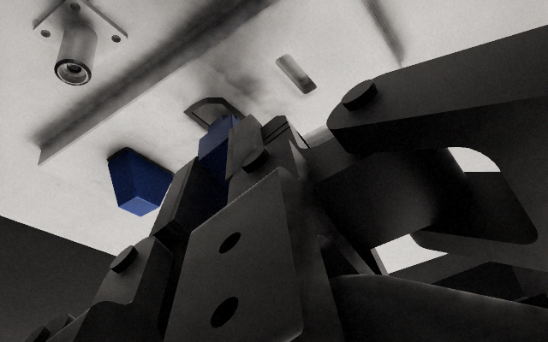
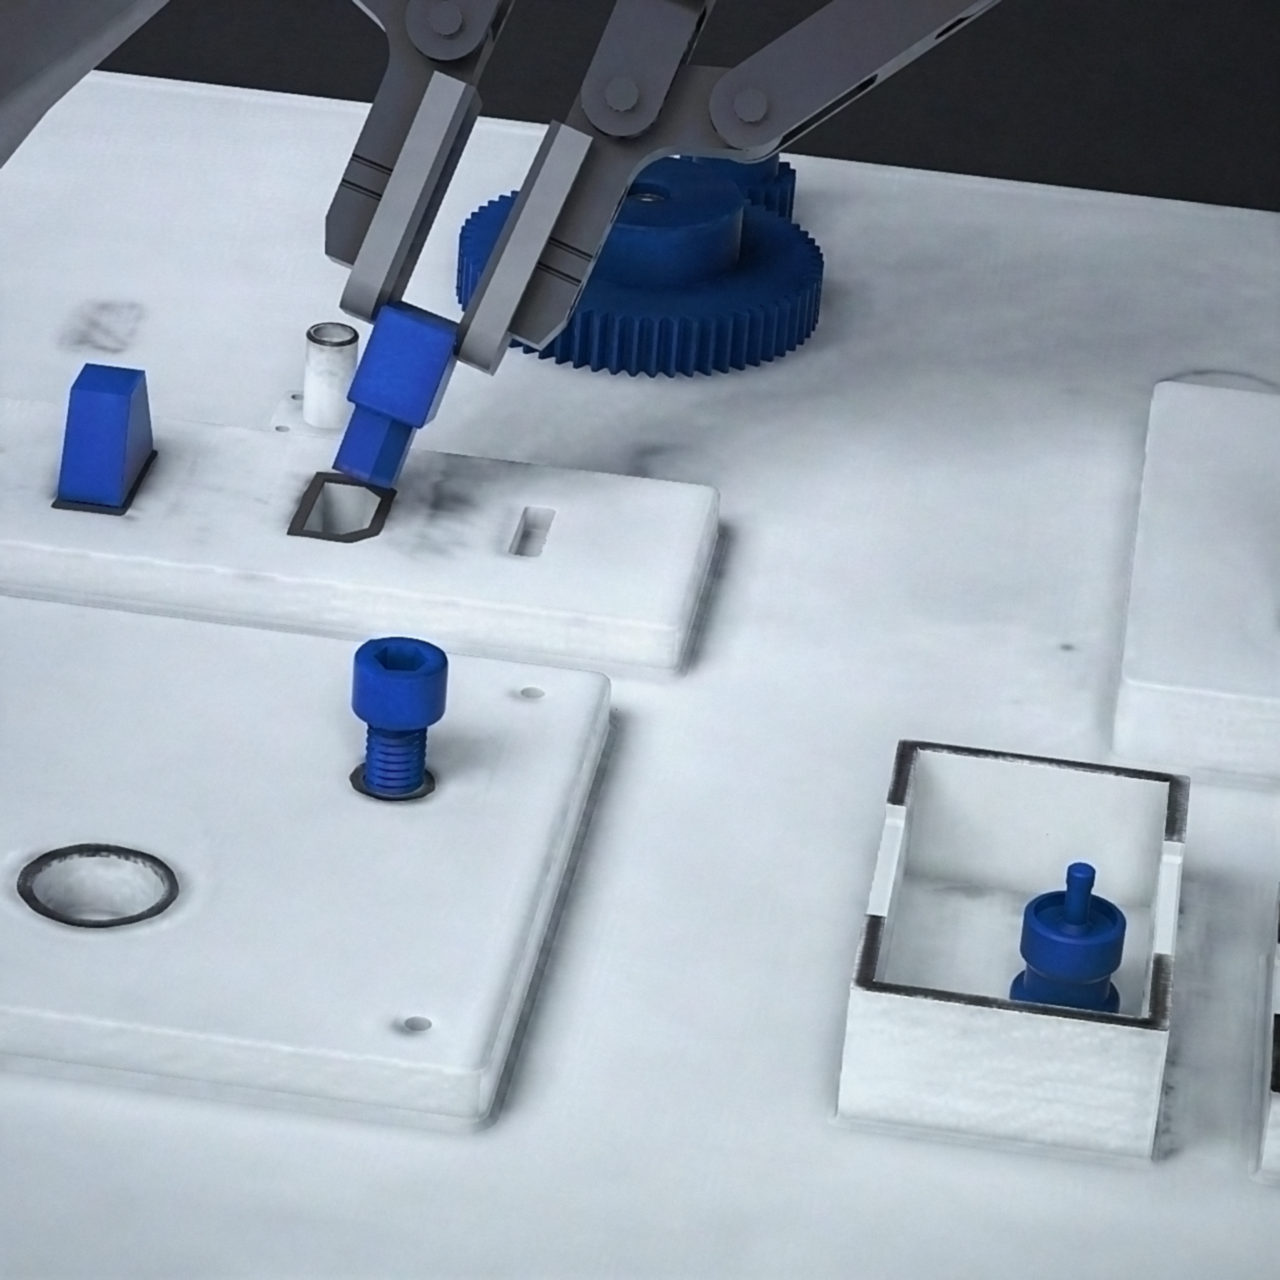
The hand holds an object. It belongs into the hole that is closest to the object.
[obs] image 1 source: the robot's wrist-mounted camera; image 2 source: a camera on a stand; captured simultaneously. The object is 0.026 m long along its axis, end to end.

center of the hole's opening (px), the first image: [222, 120]
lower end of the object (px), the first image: [237, 137]
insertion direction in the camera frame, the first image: [-0.12, -0.81, 0.58]
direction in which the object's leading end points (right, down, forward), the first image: [-0.11, -0.47, 0.88]
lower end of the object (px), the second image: [365, 474]
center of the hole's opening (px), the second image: [344, 507]
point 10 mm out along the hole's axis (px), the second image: [347, 447]
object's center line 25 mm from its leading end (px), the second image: [425, 319]
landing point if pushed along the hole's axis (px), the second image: [363, 518]
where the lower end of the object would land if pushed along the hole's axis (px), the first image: [236, 120]
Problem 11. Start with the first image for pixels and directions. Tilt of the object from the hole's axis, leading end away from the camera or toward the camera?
away
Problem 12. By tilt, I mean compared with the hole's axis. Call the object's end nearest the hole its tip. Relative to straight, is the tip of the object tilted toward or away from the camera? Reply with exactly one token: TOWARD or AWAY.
AWAY
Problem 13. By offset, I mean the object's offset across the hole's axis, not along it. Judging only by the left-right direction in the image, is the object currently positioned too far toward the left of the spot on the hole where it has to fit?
No
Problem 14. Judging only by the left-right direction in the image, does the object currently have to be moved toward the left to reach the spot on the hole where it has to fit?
Yes
